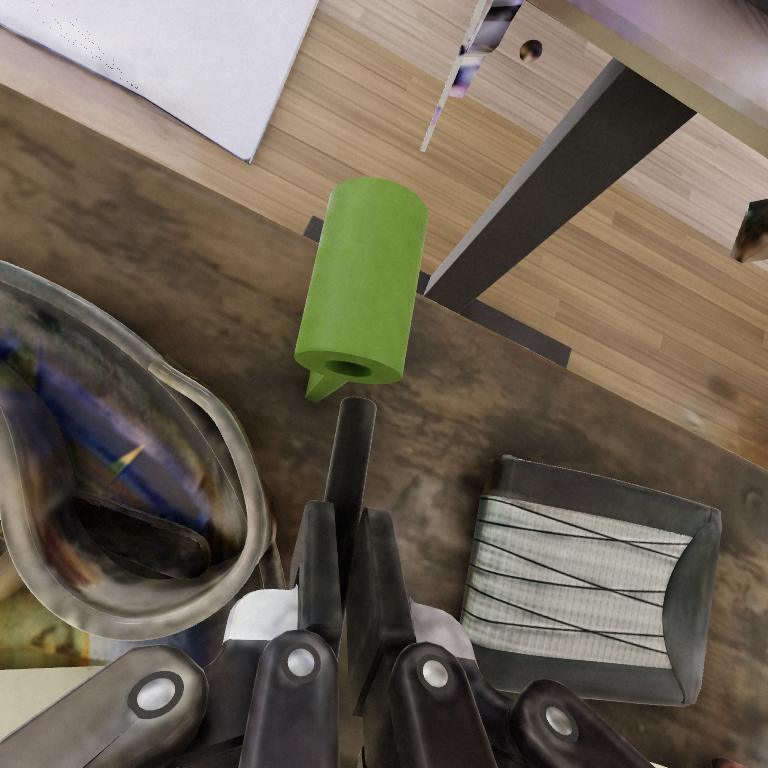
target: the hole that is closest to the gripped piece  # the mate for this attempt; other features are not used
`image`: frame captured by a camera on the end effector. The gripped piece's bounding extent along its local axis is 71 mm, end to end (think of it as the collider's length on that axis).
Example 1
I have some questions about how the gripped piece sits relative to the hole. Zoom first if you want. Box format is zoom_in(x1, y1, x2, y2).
zoom_in(210, 330, 470, 590)
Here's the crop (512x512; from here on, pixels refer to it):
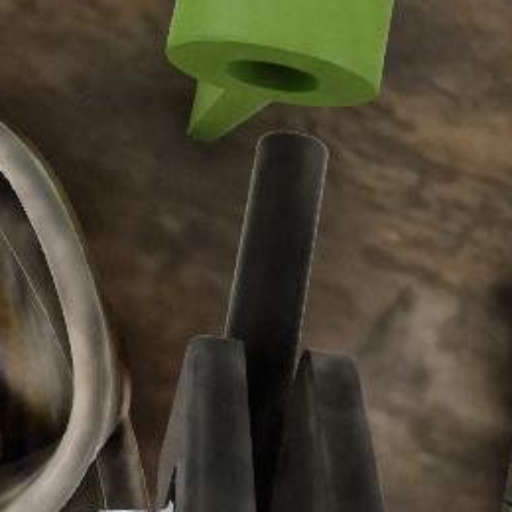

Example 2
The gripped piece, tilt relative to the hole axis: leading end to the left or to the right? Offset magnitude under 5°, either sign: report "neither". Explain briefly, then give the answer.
Leading end at (294, 137)
30 mm back along its center line: (258, 356)
If it were straight, that would be at (254, 355)
The difference has a component of 3.8 px to the right
At about 7.56 px/mm, that's 3.8 / 7.56 = 0.5 mm
Its tail end leans asin(0.5 / 30) = 1° that way, so its leading end points to the left
=> neither

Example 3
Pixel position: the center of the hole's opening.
(271, 76)

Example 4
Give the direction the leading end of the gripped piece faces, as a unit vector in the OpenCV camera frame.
[0.15, -0.95, 0.26]

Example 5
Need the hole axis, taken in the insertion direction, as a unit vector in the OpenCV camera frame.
[0.17, -0.96, 0.23]

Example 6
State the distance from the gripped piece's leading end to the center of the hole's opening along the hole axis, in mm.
8.8 mm

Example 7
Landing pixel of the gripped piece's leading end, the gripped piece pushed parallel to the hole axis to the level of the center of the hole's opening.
(305, 78)
